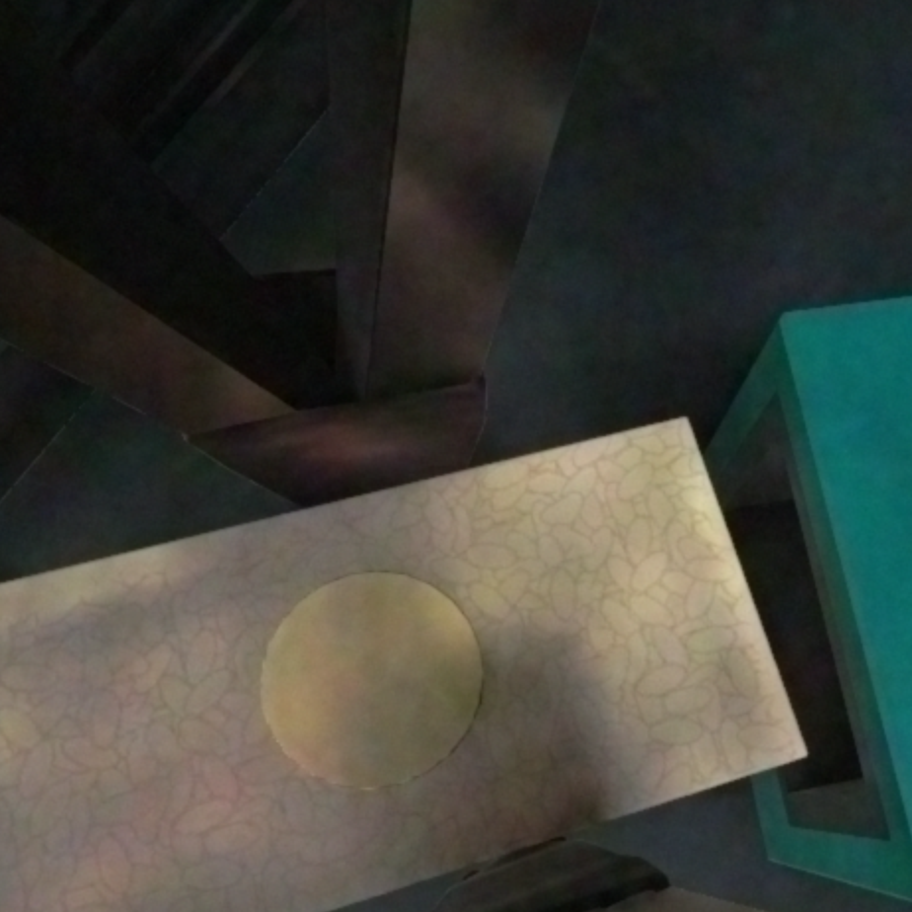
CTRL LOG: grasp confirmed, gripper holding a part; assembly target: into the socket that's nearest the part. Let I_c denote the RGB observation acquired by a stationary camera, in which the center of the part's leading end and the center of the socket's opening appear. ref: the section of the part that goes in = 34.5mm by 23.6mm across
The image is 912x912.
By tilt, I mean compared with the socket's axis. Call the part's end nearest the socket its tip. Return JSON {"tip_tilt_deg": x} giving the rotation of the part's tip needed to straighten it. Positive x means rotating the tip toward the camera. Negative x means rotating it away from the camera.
{"tip_tilt_deg": 2}
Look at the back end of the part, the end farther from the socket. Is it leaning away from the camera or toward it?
Toward it
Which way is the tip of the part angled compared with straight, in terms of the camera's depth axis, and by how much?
Away from the camera, 2°
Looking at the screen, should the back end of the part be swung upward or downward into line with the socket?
upward
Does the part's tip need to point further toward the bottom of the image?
Yes
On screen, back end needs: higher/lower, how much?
Higher, 6°
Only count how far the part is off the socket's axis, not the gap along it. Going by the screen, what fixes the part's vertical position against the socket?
Bring it lower
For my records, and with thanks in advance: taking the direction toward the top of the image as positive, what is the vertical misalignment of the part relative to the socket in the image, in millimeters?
+4 mm
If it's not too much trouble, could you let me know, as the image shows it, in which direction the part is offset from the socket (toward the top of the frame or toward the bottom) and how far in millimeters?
Toward the top of the frame, 4 mm
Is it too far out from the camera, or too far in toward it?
Too far in toward the camera, 1 mm.
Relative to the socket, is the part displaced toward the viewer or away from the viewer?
Toward the viewer
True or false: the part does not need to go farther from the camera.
False
